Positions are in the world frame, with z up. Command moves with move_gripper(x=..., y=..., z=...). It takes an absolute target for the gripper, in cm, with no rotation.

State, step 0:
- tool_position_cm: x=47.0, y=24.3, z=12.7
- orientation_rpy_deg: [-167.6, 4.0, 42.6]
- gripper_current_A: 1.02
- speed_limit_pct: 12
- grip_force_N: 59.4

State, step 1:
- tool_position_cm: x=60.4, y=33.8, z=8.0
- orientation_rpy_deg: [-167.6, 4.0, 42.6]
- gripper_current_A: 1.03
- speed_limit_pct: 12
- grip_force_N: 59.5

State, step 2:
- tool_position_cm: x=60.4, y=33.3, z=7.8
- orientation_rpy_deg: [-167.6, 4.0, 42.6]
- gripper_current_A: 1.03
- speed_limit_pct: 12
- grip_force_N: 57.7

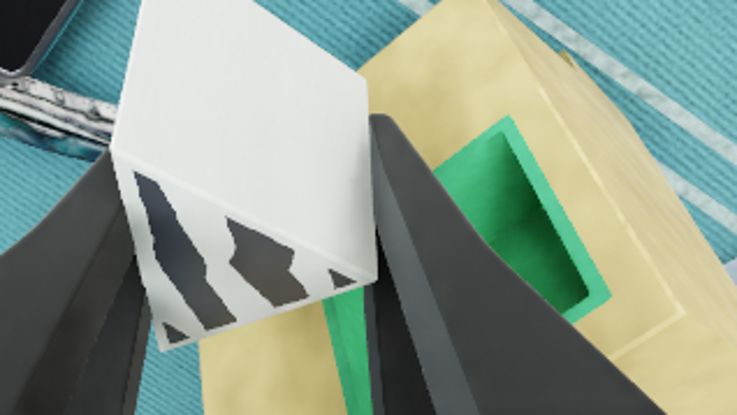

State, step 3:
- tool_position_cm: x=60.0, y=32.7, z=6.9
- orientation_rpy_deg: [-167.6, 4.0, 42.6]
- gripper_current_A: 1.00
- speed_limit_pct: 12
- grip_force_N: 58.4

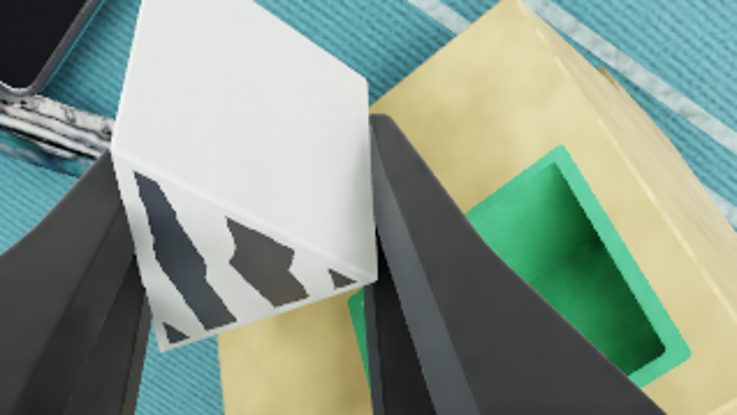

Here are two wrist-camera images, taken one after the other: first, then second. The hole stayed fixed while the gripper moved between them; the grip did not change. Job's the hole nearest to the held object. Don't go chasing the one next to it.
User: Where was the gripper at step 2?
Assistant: x=60.4, y=33.3, z=7.8

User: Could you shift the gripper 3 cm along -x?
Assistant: move_gripper(x=57.0, y=32.7, z=6.9)

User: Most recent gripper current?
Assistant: 1.00 A
